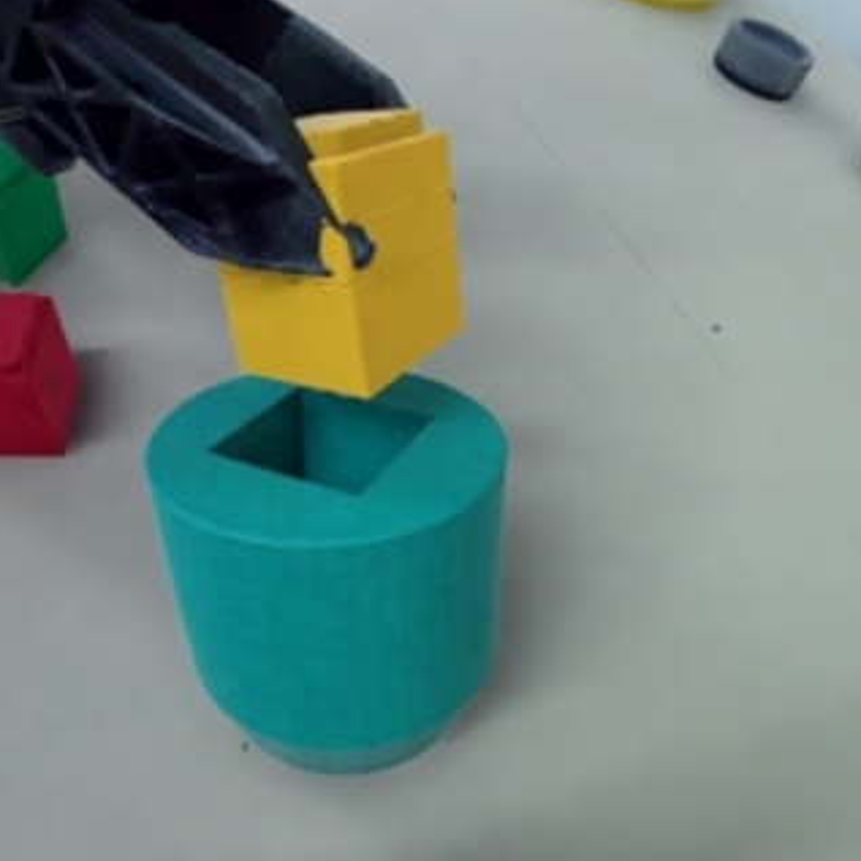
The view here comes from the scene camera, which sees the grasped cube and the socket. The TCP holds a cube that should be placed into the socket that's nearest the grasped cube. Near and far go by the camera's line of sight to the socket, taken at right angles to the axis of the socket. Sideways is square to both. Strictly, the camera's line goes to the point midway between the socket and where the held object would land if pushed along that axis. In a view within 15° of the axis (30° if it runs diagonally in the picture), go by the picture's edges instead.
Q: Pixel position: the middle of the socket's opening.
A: (324, 433)
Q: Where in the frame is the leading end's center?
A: (353, 348)
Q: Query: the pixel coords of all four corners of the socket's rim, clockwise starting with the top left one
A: (205, 451), (299, 386), (435, 416), (359, 496)
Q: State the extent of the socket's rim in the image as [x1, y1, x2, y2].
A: [205, 386, 435, 496]
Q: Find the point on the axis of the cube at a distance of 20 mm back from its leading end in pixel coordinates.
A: (337, 247)
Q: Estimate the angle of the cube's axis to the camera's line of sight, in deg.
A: 67.6
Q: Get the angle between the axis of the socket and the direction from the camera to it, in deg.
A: 62.4
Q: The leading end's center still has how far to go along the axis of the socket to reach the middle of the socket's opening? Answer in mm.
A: 15.9 mm
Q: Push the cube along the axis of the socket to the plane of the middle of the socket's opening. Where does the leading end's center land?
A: (354, 423)
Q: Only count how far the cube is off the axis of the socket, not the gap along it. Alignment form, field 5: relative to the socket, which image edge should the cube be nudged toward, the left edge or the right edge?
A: Left edge
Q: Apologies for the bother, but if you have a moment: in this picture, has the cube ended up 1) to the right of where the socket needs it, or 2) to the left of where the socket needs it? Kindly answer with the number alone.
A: 1
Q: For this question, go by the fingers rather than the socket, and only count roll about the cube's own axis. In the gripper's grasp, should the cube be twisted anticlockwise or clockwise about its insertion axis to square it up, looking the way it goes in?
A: Anticlockwise
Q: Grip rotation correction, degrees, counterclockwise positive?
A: +9.2°
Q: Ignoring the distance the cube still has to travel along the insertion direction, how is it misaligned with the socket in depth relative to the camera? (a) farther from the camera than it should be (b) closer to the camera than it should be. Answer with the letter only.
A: a
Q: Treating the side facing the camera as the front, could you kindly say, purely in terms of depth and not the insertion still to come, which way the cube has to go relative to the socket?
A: Toward the front
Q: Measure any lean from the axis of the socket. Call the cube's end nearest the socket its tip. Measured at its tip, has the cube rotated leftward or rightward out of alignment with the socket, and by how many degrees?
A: Rightward, 8.8°
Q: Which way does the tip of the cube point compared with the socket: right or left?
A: Right
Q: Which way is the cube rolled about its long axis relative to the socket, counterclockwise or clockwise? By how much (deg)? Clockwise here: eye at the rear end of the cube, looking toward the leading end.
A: 9.1° clockwise
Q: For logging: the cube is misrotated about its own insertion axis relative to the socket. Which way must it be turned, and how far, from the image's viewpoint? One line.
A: counterclockwise 9.1 degrees
